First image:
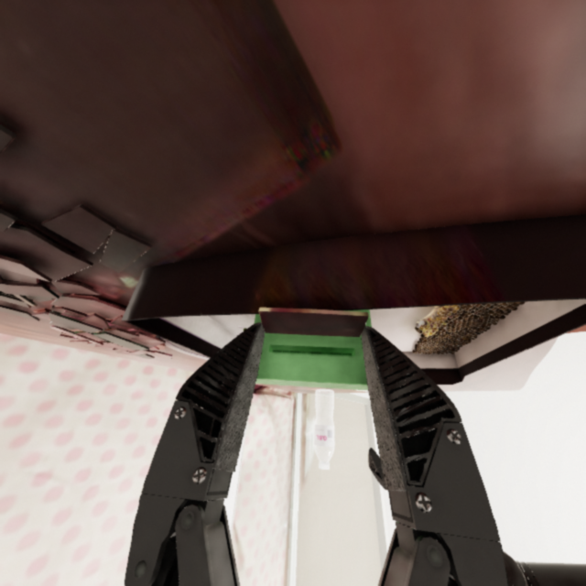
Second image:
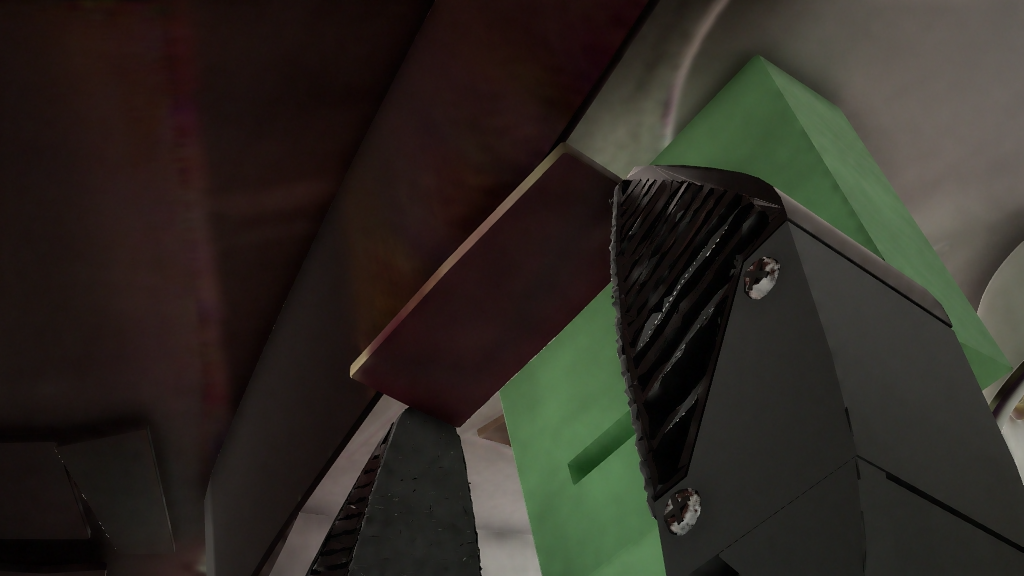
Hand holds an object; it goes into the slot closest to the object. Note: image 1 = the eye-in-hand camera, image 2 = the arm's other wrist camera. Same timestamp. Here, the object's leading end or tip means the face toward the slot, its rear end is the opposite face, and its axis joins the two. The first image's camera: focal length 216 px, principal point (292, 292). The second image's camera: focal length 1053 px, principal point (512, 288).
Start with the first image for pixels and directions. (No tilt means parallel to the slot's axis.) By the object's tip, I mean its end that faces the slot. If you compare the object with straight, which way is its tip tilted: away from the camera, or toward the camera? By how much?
Toward the camera, 10 degrees
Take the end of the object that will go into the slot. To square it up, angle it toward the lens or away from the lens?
Away from the lens
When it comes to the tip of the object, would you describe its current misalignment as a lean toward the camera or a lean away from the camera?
Toward
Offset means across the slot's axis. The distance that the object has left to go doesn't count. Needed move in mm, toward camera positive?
2 mm
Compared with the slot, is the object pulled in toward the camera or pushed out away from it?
Pushed out
